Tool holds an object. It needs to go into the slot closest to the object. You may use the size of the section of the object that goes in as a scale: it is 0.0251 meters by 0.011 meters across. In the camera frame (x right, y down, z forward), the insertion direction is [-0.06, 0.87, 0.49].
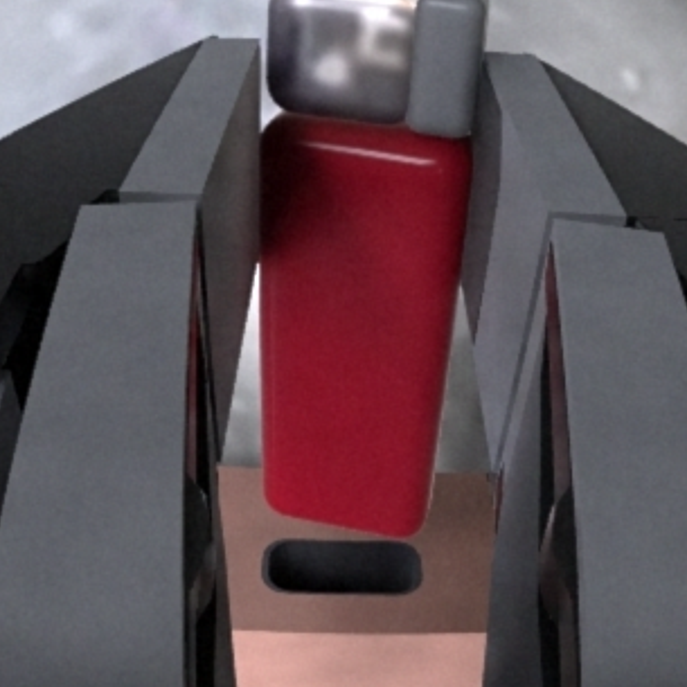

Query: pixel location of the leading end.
(345, 513)
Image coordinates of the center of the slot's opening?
(341, 566)
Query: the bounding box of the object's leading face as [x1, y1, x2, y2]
[270, 482, 420, 545]
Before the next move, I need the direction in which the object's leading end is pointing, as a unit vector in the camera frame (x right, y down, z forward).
[-0.07, 0.87, 0.48]
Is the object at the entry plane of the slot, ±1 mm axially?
no
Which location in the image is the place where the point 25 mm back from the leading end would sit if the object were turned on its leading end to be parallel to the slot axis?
(351, 385)
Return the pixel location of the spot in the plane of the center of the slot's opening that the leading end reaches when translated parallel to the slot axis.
(341, 594)
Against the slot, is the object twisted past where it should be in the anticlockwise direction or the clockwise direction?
clockwise
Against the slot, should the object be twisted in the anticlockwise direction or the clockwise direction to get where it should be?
anticlockwise
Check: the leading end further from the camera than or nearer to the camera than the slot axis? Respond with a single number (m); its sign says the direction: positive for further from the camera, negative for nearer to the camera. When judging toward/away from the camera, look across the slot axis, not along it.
-0.0064
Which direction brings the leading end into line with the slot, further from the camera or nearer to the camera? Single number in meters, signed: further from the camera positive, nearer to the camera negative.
+0.0064
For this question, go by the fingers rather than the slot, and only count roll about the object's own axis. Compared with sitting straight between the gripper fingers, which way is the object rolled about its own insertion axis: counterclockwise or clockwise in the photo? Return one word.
clockwise
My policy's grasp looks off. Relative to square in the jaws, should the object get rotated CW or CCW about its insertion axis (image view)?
CCW
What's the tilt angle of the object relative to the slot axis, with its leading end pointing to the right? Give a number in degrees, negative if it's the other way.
-1
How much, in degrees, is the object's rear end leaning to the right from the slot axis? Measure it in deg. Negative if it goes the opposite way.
+1
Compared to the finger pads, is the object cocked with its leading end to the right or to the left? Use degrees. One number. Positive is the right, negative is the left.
0
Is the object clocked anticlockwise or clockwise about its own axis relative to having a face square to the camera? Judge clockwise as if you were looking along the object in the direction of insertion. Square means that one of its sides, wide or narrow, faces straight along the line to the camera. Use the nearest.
clockwise
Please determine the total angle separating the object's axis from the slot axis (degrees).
1°
